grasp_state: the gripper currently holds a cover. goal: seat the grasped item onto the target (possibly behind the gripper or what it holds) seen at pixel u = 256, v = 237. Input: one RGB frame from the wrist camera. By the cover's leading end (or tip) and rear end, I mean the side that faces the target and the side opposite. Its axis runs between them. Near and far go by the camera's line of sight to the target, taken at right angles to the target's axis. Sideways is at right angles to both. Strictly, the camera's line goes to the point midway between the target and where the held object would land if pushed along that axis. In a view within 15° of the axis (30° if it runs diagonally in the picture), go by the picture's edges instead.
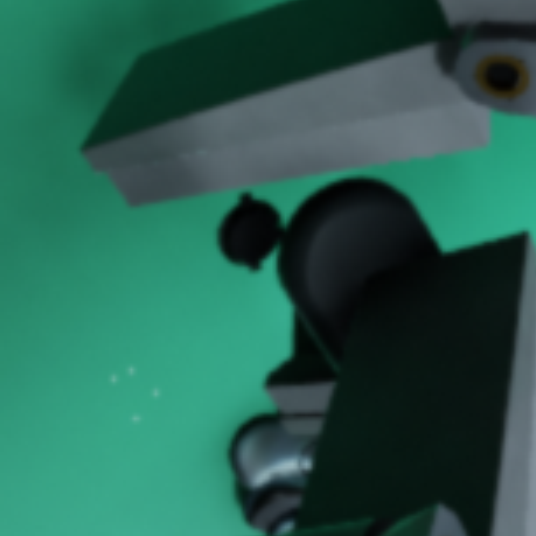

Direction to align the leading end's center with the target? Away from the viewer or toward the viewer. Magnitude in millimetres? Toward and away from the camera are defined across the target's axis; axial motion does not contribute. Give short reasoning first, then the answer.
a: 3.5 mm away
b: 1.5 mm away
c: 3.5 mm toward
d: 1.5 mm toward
Leading end at [388, 315], target at [256, 237]
Gap along the axis ≈ 34.8 mm
Pushed straight on, it lands at [279, 222]
Its miss has a component of 7.5 px away from the viewer
Scale that way ≈ 5.02 px/mm
Offset = 7.5 / 5.02 = 1.5 mm
Final answer: d

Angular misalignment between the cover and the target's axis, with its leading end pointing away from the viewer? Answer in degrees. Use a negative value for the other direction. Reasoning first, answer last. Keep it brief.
Leading end at [388, 315]
10 mm back along its center line: [423, 345]
If it were straight, that would be at [427, 348]
The difference has a component of 4.7 px toward the viewer
At about 5.34 px/mm, that's 4.7 / 5.34 = 0.9 mm
Its rear end leans asin(0.9 / 10) = 5° that way, so its leading end points away from the viewer
Final answer: +5
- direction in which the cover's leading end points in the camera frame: [-0.49, -0.38, 0.78]
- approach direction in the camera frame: [-0.54, -0.42, 0.73]
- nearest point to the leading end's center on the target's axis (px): [362, 333]
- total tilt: 5°
